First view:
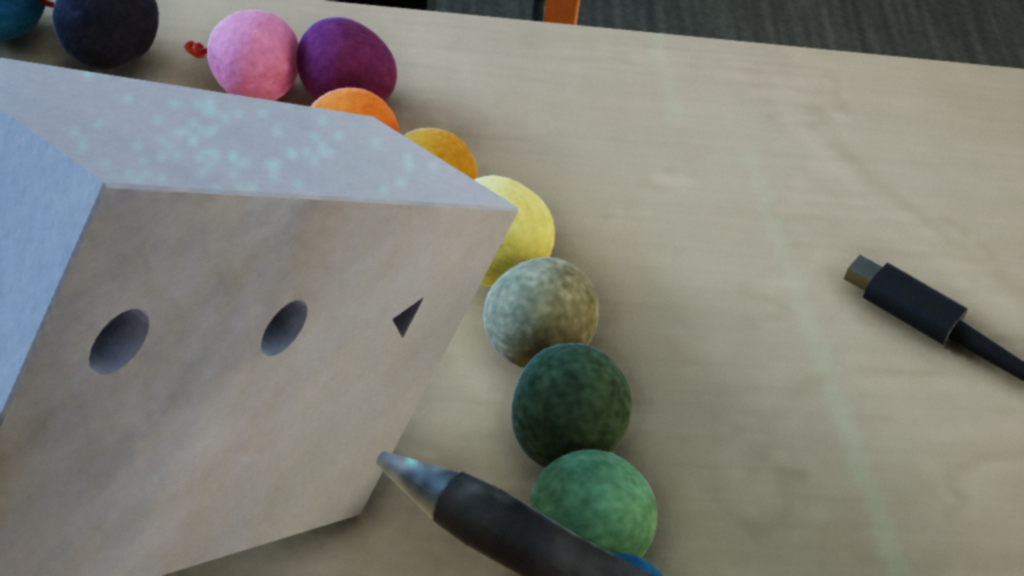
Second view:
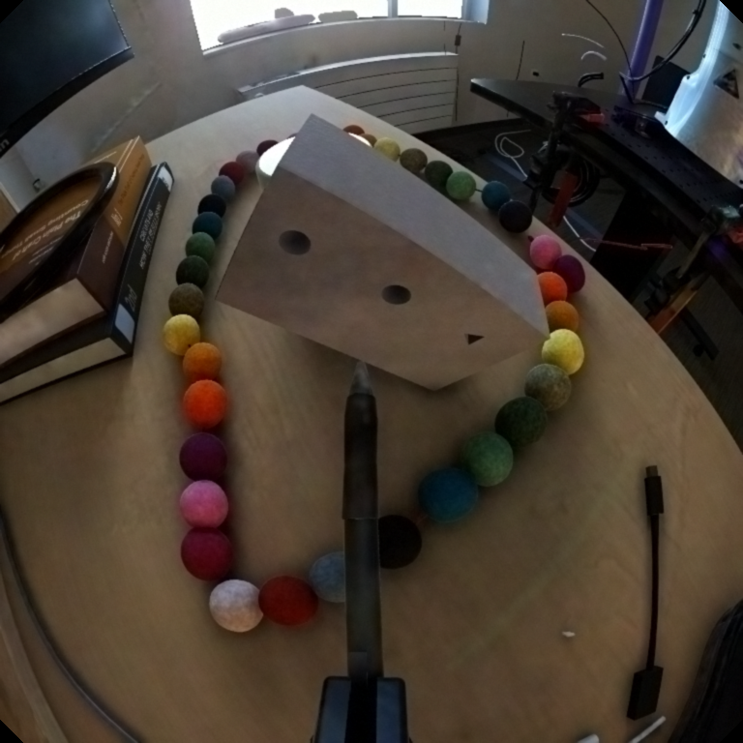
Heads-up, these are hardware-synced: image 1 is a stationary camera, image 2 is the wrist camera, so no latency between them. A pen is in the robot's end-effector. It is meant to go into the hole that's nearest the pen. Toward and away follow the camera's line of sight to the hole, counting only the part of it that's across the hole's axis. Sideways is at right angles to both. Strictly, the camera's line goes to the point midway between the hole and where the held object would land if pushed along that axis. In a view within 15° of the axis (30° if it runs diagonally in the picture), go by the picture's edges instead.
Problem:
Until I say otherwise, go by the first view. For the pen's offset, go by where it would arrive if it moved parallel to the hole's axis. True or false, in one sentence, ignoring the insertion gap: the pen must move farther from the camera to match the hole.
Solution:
True, it must move farther from the camera.

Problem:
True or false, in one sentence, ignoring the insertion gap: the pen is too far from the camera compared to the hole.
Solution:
False, it is not too far from the camera.

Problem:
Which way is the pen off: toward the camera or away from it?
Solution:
Toward the camera, 5 mm.

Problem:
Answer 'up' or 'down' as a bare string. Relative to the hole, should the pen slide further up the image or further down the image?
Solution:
up

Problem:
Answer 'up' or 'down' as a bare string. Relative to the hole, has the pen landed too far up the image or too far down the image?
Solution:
down

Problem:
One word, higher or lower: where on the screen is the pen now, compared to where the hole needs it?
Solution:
lower

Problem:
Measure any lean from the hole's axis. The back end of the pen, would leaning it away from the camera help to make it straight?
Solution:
No

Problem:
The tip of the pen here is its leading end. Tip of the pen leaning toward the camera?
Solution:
Yes

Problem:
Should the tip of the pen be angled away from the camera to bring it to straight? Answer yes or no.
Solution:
yes

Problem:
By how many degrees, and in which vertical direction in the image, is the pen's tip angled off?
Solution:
6° down
